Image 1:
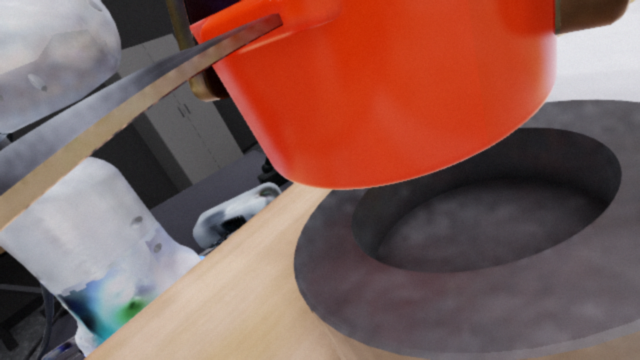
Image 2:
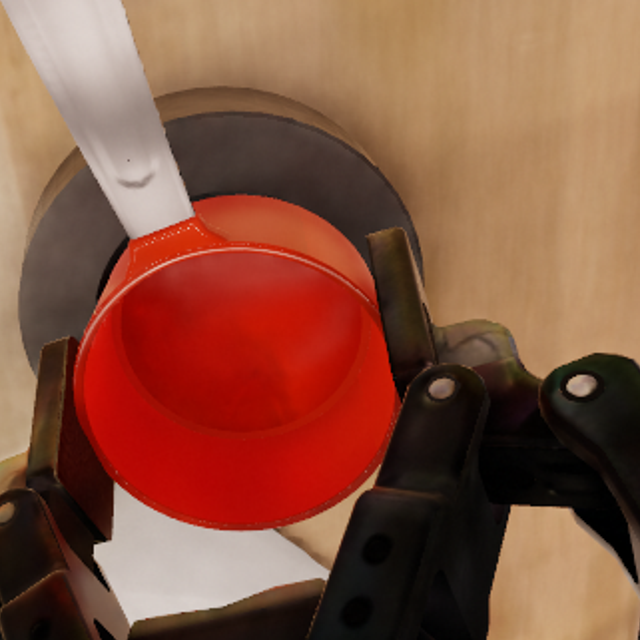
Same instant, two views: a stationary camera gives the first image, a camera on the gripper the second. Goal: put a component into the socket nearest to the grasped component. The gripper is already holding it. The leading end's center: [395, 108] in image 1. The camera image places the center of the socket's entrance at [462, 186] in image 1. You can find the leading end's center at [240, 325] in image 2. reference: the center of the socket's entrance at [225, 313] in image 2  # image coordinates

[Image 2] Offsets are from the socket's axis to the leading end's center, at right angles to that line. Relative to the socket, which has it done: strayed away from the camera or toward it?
toward

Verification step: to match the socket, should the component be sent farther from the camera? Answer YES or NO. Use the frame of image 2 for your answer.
YES

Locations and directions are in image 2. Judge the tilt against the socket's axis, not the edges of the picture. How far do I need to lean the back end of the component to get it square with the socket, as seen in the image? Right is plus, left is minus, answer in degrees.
8°

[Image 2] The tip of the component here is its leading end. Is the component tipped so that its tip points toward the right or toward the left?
Its tip points toward the right.

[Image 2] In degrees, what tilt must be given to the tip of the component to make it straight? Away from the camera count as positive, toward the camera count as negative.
-5°

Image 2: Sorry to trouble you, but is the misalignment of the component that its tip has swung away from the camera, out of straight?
Yes
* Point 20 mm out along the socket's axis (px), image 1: [439, 118]
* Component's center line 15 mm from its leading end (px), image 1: [374, 42]
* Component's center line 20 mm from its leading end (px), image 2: [239, 369]
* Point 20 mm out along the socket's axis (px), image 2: [235, 354]
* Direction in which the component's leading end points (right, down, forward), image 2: [0.05, -0.45, 0.89]
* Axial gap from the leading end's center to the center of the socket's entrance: 29 mm
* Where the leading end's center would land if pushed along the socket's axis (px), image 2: [224, 268]
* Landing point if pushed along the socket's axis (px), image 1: [436, 213]

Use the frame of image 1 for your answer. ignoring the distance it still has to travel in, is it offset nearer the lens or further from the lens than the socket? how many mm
nearer the lens, 9 mm

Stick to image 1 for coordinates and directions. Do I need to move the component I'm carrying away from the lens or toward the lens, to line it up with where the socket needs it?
I need to move it away from the lens.
